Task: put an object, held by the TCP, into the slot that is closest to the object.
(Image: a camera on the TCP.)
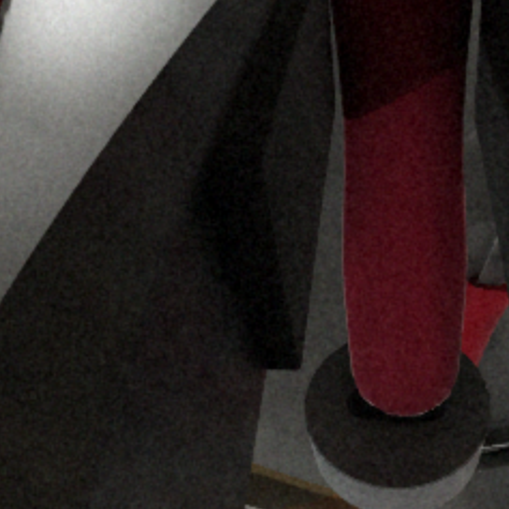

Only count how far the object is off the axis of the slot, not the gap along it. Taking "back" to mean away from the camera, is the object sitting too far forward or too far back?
too far forward
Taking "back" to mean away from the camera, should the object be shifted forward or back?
back
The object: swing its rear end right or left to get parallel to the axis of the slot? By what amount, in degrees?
0 deg
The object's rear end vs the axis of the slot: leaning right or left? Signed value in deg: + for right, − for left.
0
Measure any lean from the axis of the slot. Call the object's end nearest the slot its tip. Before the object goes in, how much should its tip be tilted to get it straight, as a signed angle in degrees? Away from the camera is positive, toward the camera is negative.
+3°
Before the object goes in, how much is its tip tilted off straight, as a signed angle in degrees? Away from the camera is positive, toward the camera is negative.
-3°
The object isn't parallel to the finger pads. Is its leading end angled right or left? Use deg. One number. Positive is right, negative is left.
0
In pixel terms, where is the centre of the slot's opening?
(397, 404)
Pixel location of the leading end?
(404, 406)
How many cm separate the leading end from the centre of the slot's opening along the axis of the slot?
0.43 cm
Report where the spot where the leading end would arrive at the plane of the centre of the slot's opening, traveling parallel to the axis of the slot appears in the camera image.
(404, 414)
